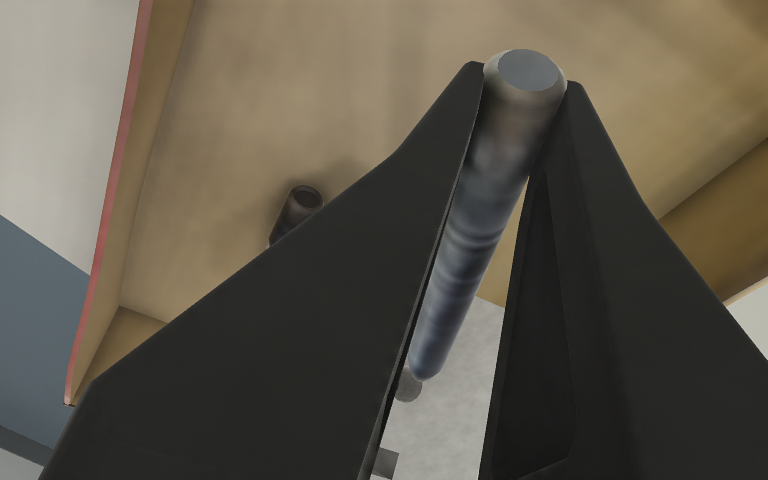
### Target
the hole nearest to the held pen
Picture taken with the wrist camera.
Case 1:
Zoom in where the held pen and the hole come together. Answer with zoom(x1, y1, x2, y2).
zoom(340, 270, 520, 450)
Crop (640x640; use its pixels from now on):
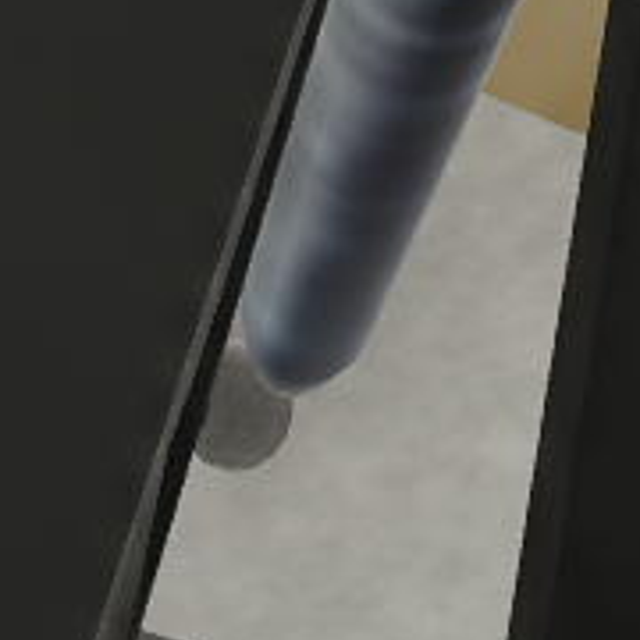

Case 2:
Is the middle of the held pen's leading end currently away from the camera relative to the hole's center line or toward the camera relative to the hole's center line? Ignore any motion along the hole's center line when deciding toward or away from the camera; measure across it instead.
Away

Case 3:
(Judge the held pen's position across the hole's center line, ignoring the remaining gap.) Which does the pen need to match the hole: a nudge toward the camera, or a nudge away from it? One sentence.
It needs a nudge toward the camera.
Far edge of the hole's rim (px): (293, 409)

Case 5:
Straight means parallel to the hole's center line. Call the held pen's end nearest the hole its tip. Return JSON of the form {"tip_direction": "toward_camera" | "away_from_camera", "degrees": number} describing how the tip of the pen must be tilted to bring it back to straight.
{"tip_direction": "toward_camera", "degrees": 19.9}

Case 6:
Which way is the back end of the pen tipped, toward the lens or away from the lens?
Toward the lens
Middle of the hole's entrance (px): (235, 405)

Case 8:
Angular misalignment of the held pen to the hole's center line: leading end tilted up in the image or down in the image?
Down

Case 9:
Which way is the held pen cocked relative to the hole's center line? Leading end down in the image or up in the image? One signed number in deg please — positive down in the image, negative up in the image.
17.5
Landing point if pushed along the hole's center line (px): (253, 366)
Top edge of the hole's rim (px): (240, 339)
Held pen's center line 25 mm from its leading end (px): (315, 288)
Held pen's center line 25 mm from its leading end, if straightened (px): (399, 375)
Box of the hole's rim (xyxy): [176, 340, 292, 470]
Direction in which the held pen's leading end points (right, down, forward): [-0.05, 0.52, 0.86]
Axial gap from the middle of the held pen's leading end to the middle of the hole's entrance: 9 mm
